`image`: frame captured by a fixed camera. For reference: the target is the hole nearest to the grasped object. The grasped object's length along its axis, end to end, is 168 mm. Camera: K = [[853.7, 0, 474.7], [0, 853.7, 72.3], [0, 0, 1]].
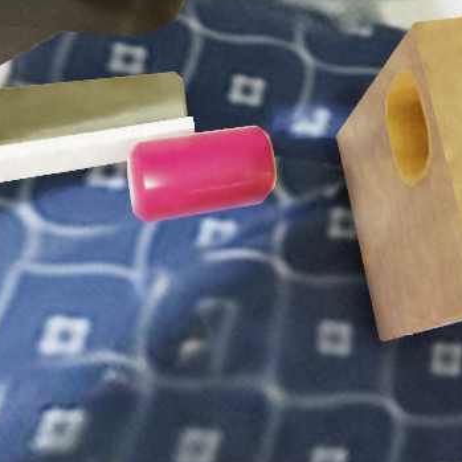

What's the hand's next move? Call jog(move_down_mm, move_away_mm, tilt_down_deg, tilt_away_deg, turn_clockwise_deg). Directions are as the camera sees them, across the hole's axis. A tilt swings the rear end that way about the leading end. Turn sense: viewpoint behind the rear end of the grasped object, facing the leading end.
jog(-2.1, 1.8, 2, 3, 0)
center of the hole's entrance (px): (406, 128)
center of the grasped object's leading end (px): (267, 163)
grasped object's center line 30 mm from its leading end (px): (57, 192)
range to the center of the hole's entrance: 14.7 cm
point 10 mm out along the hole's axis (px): (350, 136)
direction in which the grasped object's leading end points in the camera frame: [0.89, -0.09, 0.45]
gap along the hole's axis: 24.3 mm
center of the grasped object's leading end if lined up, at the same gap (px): (264, 150)
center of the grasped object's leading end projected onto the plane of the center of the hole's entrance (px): (412, 139)
